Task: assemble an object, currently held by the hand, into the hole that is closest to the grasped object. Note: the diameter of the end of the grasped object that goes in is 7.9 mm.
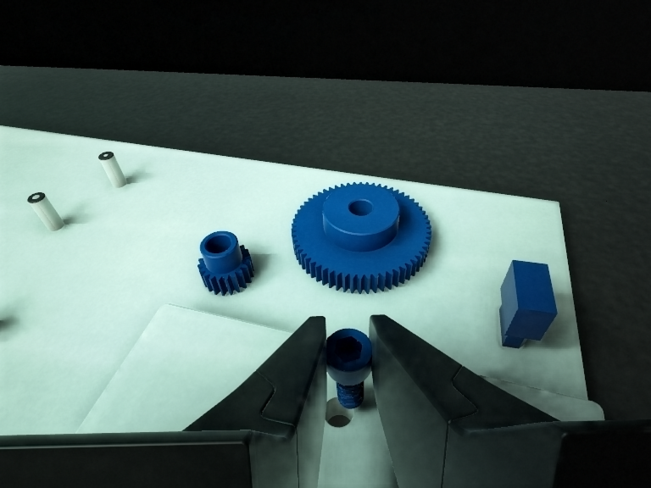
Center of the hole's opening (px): (338, 411)
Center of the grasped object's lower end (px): (350, 395)
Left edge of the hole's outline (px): (323, 411)
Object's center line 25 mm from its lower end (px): (348, 354)
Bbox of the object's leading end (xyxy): [337, 383, 363, 408]
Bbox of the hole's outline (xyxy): [323, 397, 353, 426]
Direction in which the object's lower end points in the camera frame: [0.07, 0.69, 0.72]
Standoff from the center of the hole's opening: 4.1 mm
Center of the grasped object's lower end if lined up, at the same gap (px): (338, 406)
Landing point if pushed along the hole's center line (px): (350, 401)
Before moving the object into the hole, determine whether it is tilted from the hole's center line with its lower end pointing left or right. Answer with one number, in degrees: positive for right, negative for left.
1
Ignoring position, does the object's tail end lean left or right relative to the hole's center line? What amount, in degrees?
Left, 1°
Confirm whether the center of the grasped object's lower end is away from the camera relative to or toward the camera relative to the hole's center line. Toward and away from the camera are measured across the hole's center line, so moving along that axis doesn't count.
Away
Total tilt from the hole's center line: 1°
